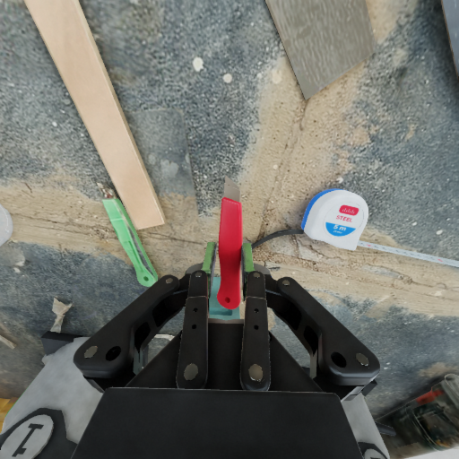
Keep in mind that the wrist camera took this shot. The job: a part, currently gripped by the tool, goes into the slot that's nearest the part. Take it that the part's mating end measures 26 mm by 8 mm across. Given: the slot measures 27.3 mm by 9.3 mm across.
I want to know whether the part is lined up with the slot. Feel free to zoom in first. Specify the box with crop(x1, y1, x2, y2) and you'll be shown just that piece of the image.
crop(160, 220, 290, 350)
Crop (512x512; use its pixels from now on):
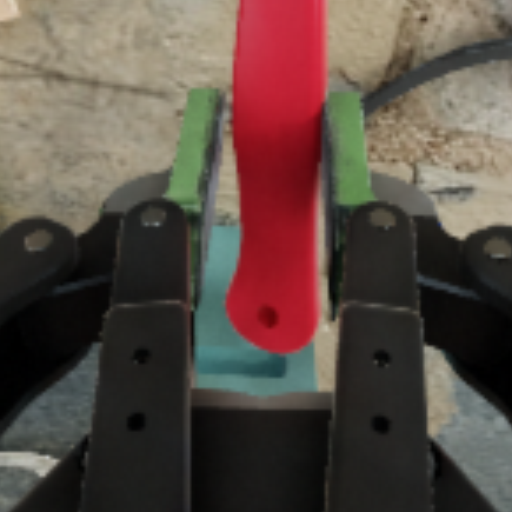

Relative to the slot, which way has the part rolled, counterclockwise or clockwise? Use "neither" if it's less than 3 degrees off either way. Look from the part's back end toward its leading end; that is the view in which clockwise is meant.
Clockwise

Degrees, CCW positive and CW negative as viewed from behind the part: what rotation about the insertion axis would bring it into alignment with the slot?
20.0°

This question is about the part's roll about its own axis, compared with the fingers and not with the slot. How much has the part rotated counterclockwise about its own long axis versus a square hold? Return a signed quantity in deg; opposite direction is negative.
-18.1

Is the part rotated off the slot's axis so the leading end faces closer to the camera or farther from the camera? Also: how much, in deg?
Farther, 0.3 degrees

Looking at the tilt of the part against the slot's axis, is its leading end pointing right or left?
Right

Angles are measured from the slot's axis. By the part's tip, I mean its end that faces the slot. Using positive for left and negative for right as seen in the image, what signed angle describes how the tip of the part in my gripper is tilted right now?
-4.2°
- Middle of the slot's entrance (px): (239, 361)
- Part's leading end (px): (271, 343)
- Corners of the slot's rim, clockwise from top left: (193, 345), (286, 350), (288, 378), (189, 373)
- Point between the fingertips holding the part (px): (272, 130)
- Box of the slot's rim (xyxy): [189, 345, 288, 378]
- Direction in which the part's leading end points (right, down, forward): [-0.02, 0.92, 0.40]
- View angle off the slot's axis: 41.0 degrees
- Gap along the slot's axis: 7.6 mm
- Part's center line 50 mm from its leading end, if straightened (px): (288, 197)
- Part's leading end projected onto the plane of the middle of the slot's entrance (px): (269, 363)
